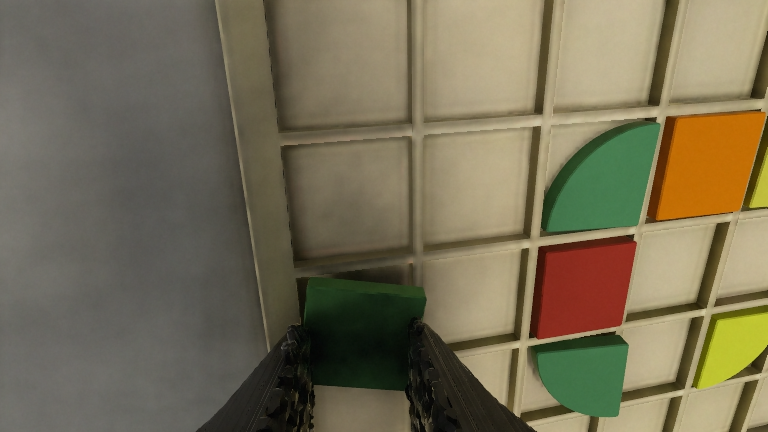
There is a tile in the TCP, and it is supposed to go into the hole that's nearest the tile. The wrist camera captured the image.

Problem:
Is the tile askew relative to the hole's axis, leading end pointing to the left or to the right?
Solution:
Right

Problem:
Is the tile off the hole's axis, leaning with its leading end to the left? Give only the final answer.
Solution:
No

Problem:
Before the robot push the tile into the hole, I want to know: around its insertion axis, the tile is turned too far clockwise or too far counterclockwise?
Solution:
Too far clockwise

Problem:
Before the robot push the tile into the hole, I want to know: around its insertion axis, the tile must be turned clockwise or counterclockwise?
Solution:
Counterclockwise

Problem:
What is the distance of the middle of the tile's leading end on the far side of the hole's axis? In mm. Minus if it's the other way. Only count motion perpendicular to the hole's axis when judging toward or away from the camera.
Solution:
+0.3

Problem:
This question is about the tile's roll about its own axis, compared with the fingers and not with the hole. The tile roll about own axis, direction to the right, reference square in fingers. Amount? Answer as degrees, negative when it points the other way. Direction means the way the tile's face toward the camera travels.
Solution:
+8

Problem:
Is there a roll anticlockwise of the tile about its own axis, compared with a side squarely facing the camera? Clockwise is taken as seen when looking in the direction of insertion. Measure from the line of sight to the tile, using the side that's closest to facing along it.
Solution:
No

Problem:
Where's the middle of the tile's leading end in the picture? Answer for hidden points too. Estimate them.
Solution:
(360, 329)

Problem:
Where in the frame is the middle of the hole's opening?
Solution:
(358, 321)

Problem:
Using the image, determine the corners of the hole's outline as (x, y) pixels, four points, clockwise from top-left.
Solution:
(293, 277), (413, 262), (414, 359), (306, 377)

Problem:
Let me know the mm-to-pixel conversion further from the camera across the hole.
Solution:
3.5

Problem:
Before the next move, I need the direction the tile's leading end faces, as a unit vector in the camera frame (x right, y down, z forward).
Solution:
[-0.06, -0.34, 0.94]

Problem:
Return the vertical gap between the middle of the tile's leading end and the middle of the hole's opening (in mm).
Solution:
3.2

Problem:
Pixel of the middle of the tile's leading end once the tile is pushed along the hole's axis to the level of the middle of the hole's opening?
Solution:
(358, 322)

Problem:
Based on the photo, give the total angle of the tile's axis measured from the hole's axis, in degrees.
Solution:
8
